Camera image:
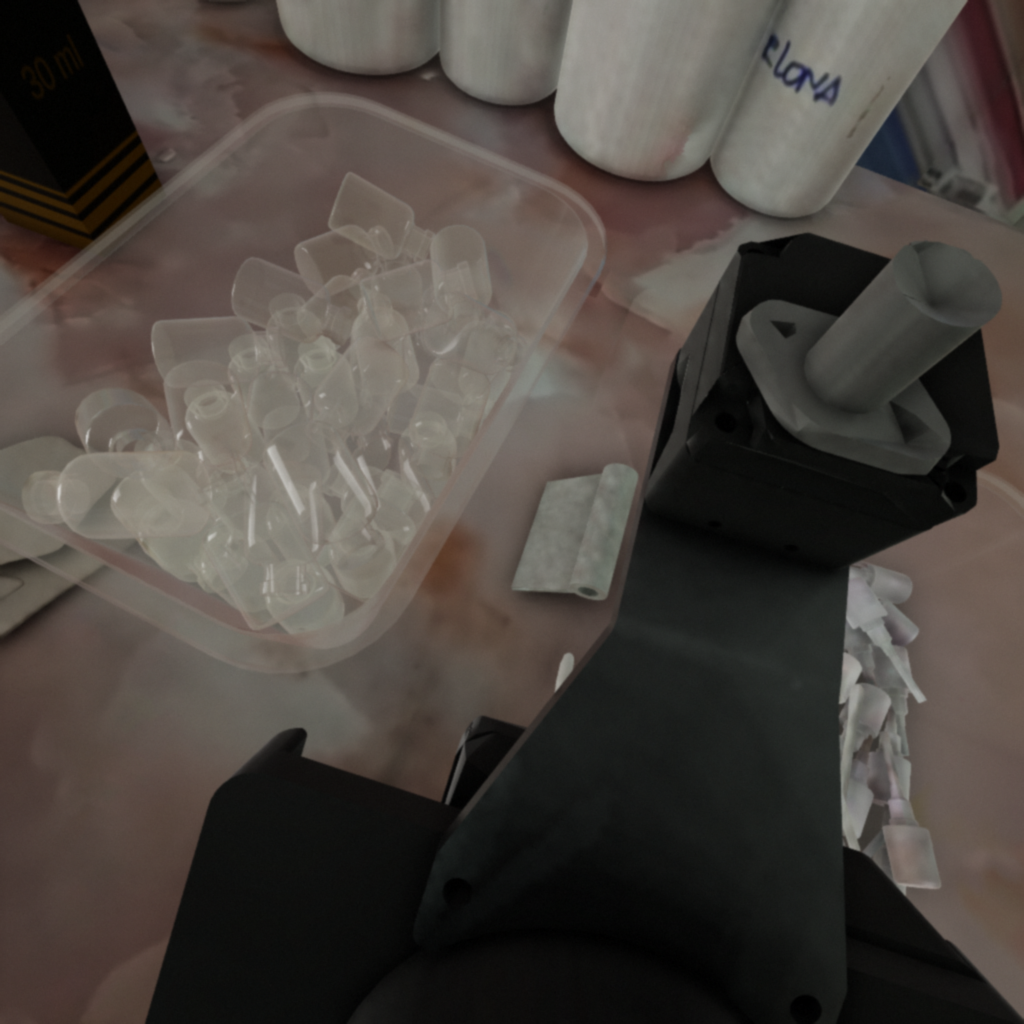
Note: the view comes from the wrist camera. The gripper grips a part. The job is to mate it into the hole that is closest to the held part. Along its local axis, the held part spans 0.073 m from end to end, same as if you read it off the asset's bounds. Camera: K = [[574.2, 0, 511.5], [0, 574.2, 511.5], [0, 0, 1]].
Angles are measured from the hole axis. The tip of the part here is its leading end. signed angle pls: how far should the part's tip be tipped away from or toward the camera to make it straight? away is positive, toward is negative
+9°
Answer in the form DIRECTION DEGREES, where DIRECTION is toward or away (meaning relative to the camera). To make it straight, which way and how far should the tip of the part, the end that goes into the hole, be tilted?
away 9
